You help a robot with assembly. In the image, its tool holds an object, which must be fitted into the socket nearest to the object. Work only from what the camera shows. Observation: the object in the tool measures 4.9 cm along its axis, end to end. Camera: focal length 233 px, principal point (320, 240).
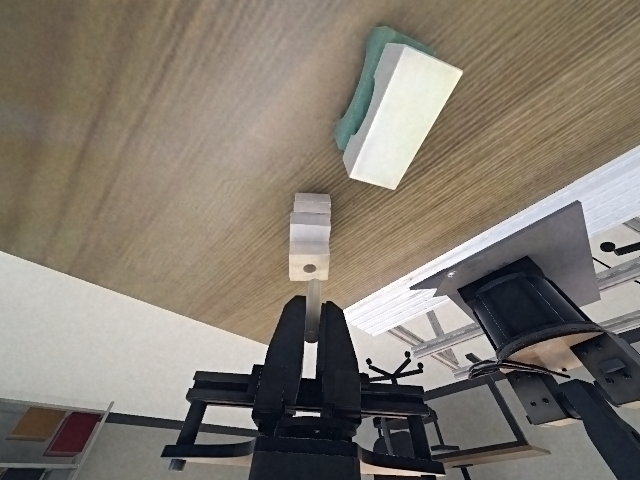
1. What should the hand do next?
Tilt the object's back end 4° right and 17° away from the camera, pivoting on its leading end. Move the object 3.4 mm left and 1.0 mm towards the camera. Then guide it straight in.
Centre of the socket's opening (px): (309, 268)
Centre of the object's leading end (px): (315, 283)
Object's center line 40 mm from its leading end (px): (312, 325)
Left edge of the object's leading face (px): (309, 283)
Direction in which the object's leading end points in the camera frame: [0.02, -0.41, 0.91]
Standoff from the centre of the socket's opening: 13.3 mm
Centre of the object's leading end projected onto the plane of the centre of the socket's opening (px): (314, 269)
